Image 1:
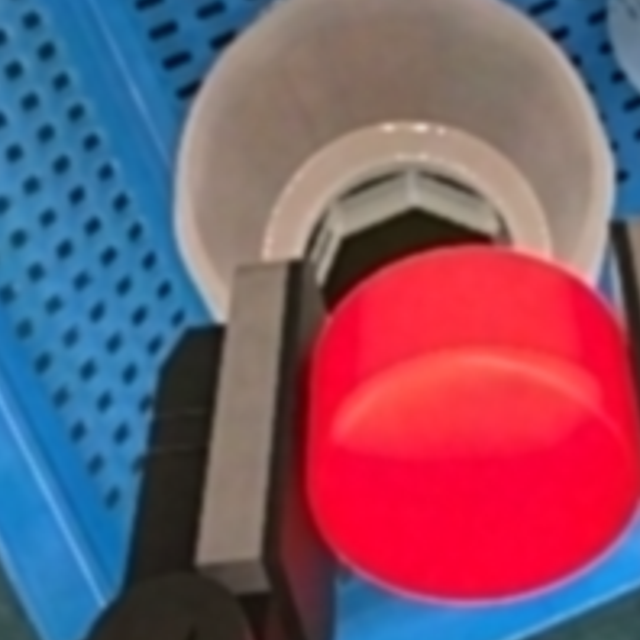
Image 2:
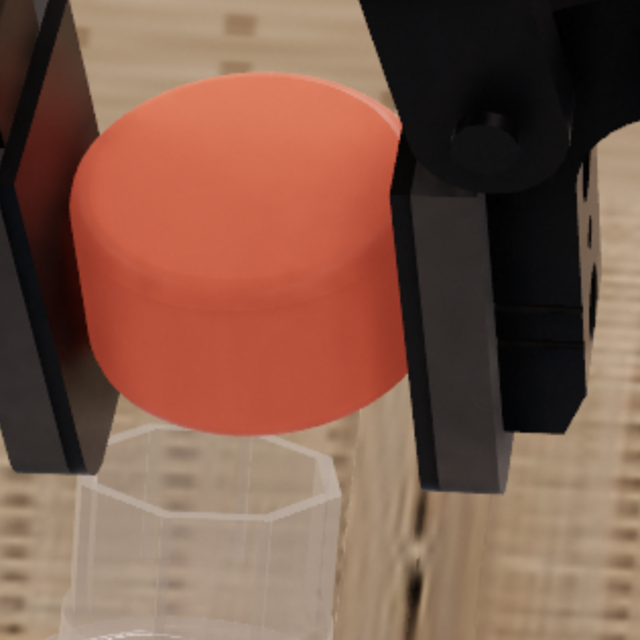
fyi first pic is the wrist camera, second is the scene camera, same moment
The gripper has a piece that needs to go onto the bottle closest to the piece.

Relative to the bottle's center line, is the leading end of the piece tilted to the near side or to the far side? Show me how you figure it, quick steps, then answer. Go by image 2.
If it were straight, the piece would be seen about 72° from end-on
It's seen about 48° from end-on
Its back end leans 72 - 48 = 24° to the near side, so its leading end points to the far side
So: Far side

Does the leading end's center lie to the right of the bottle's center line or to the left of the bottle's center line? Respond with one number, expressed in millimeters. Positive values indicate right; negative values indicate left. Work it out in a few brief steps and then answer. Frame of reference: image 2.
Leading end at [262, 325], bottle at [209, 470]
Gap along the axis ≈ 14.7 mm
Pushed straight on, it lands at [249, 487]
Its miss has a component of 41.8 px right
Scale that way ≈ 11.56 px/mm
Offset = 41.8 / 11.56 = 3.6 mm
So: 3.6

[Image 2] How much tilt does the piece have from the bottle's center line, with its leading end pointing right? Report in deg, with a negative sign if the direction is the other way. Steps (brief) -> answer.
Leading end at [262, 325]
10 mm back along its center line: [253, 235]
If it were straight, that would be at [272, 212]
The difference has a component of 17.2 px left
At about 12.04 px/mm, that's 17.2 / 12.04 = 1.4 mm
Its back end leans asin(1.4 / 10) = 8° that way, so its leading end points right
So: 8

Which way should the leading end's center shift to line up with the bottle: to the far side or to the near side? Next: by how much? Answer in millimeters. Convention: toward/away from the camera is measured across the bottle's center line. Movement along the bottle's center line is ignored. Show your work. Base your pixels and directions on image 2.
Image 2: leading end at [262, 325], bottle at [209, 470]
Image 1: leading end at [470, 366], bottle at [416, 307]
Let g be the gap along the axis, d the offset away from image 2's camera, and s the offset to the right in image 2
s ≈ 3.6 mm
In image 2 it looks 12.5 mm out along the axis: 0.93 g + 0.36 d = 12.5
In image 1 it looks 6.2 mm out along the axis: 0.23 g - 0.96 d - 0.13 s = 6.2
Solving: g = 14.8 mm, d = -3.4 mm
So: 3.4 mm to the far side
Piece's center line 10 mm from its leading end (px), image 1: [476, 439]
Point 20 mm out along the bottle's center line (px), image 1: [425, 359]
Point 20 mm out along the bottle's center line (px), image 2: [226, 250]
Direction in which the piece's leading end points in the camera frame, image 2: [0.10, 0.73, 0.67]
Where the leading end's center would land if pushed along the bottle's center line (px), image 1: [460, 327]
